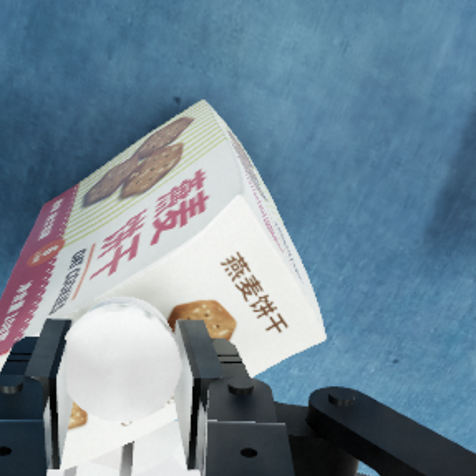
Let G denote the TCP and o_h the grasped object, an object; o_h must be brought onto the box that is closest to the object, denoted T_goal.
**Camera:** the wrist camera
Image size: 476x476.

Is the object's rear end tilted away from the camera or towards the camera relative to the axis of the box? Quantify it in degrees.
Towards, 19 degrees
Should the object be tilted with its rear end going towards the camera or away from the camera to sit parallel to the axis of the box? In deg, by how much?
Away, 19 degrees
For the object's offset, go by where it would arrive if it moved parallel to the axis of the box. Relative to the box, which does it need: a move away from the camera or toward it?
away
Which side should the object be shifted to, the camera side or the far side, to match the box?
The far side, 20.6 mm.
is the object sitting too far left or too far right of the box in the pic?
too far right
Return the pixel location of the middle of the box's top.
(105, 385)
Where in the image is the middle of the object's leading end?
(123, 344)
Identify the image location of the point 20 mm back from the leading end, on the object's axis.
(120, 365)
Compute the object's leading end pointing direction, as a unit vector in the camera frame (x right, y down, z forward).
[0.06, -0.05, 1.00]
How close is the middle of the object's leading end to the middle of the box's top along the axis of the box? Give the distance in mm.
8.5 mm
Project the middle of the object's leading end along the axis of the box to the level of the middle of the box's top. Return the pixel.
(125, 326)
